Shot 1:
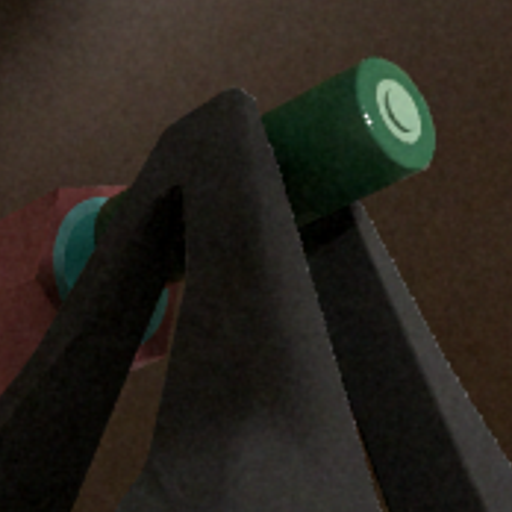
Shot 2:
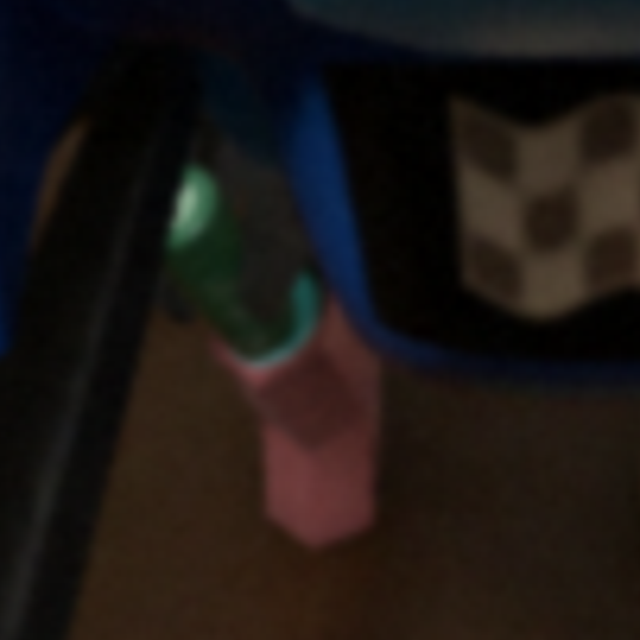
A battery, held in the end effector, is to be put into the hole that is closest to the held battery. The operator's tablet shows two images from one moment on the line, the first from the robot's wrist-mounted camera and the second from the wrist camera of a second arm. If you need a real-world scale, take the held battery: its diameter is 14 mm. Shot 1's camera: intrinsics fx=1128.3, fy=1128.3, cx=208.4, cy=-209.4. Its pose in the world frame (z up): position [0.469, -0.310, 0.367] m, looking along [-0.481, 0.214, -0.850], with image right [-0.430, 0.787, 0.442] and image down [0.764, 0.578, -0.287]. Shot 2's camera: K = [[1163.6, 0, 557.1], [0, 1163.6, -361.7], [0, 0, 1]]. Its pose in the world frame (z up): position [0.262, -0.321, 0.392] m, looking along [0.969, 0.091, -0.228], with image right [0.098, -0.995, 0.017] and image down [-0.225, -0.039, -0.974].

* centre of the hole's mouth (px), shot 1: x=112, y=270
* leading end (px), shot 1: x=130, y=245
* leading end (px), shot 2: x=262, y=323
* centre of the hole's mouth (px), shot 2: x=272, y=308
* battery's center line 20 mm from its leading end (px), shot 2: x=229, y=279
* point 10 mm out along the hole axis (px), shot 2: x=256, y=286
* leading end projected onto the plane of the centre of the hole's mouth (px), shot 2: x=265, y=327
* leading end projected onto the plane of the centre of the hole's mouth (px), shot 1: x=120, y=250
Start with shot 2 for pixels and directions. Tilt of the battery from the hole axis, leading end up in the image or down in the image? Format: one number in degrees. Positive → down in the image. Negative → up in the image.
-1
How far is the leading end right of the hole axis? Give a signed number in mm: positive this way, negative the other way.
-0.6
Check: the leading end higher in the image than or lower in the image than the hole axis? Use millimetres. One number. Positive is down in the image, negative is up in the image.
3.3
